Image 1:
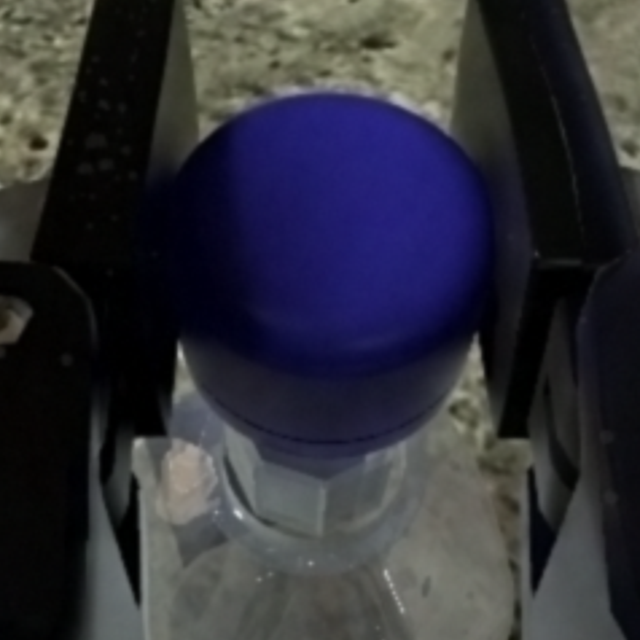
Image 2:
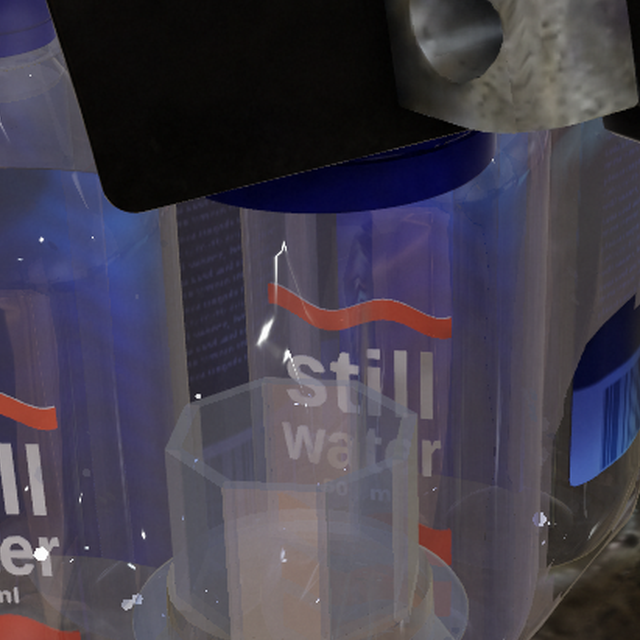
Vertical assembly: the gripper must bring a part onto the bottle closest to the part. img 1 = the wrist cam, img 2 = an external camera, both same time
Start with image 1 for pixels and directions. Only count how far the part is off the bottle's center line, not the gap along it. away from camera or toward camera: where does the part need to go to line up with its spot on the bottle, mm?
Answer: away from camera, 3.8 mm
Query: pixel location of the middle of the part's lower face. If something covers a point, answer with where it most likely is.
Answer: (324,321)
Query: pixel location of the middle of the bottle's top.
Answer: (317,400)
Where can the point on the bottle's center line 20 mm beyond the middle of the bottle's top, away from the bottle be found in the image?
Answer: (323,322)
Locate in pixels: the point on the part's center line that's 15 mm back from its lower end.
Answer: (328,238)
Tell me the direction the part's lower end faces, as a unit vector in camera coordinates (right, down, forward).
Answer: [0.01, 0.58, 0.81]
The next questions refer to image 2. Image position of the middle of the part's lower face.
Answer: (325,151)
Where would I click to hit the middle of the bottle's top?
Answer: (292,431)
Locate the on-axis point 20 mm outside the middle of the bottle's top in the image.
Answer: (284,228)
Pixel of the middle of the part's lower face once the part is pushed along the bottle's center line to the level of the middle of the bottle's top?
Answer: (333,428)
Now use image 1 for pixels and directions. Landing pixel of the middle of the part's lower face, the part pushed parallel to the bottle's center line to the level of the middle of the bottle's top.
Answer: (315,428)
